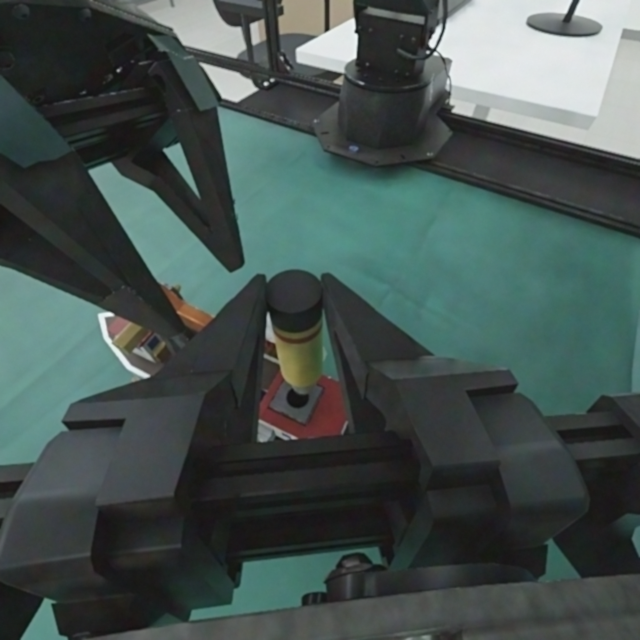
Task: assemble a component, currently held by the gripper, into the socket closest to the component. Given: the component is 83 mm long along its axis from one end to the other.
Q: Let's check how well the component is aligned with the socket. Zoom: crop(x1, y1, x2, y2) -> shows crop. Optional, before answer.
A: crop(240, 320, 340, 420)
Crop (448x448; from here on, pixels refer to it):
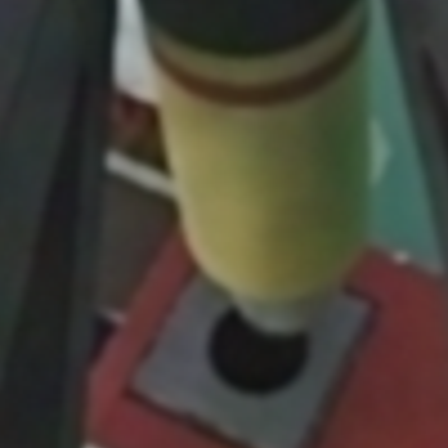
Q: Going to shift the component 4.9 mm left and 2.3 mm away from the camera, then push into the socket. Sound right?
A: Yes. It's already straight, so go ahead.
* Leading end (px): [288, 291]
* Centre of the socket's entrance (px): [259, 346]
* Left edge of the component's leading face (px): [239, 298]
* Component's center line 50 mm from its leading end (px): [264, 79]
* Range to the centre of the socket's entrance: 21.6 cm
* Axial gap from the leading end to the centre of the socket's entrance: 22.8 mm
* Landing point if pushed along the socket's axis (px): [295, 356]
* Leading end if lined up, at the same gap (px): [249, 280]
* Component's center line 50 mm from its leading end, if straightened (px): [268, 91]
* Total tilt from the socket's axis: 1.8 degrees
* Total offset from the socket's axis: 5.4 mm
